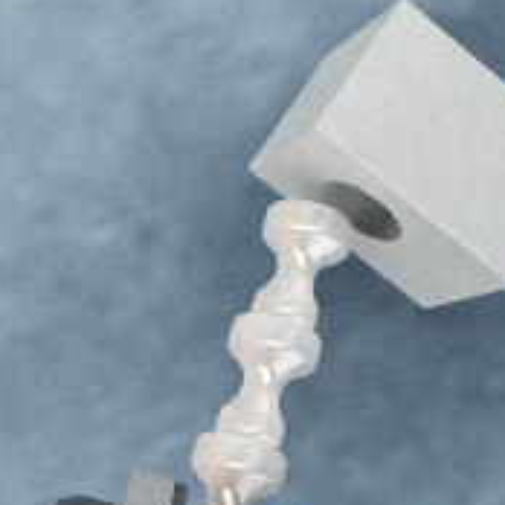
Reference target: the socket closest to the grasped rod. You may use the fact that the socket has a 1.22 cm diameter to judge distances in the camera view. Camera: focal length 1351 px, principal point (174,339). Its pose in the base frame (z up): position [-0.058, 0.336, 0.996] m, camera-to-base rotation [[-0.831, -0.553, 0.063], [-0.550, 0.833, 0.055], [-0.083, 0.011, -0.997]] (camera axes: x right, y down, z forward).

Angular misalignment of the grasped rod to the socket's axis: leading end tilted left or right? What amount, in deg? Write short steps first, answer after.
Leading end at (312,217)
30 mm back along its center line: (249,431)
If it were straight, that would be at (186,403)
The difference has a component of 67.8 px right
At about 8.02 px/mm, that's 67.8 / 8.02 = 8.5 mm
Its tail end leans asin(8.5 / 30) = 16° that way, so its leading end points left
So: 16° left

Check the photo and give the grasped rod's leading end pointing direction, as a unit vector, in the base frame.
[0.28, -0.90, -0.32]

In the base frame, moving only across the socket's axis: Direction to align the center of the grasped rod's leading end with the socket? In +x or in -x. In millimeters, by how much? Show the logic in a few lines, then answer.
Move right ≈ 4.8 mm, along [-1.00, 0.00, -0.01]
Move away from the camera ≈ -2.3 mm, along [0.02, 0.29, -0.96]
x: 4.8 × -1.0 + -2.3 × 0.02 = -4.8 mm
So: 4.8 mm -x

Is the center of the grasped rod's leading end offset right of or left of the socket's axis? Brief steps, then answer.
Leading end at (312,217), socket at (360,211)
Gap along the axis ≈ 3.4 mm
Pushed straight in, it lands at (325,196)
Its miss has a component of 36.6 px left
Scale that way ≈ 7.67 px/mm
Offset = 36.6 / 7.67 = 4.8 mm
So: left

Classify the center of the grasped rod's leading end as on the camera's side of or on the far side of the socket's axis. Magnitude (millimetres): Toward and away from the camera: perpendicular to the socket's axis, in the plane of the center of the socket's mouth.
2.3 mm to the far side

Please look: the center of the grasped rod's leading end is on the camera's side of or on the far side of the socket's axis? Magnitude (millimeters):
2.3 mm to the far side
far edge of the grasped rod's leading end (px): (303,232)
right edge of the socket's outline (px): (399,237)
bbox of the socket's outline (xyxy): [319, 180, 401, 240]
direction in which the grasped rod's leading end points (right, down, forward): [0.29, -0.91, 0.29]
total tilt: 17°
